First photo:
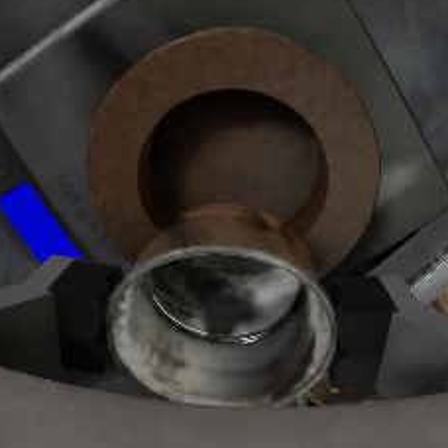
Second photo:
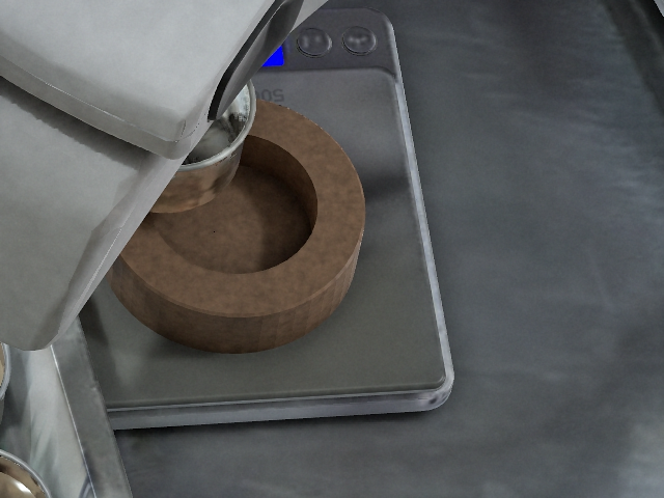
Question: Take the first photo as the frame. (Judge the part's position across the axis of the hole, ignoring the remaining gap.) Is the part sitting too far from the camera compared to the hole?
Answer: Yes
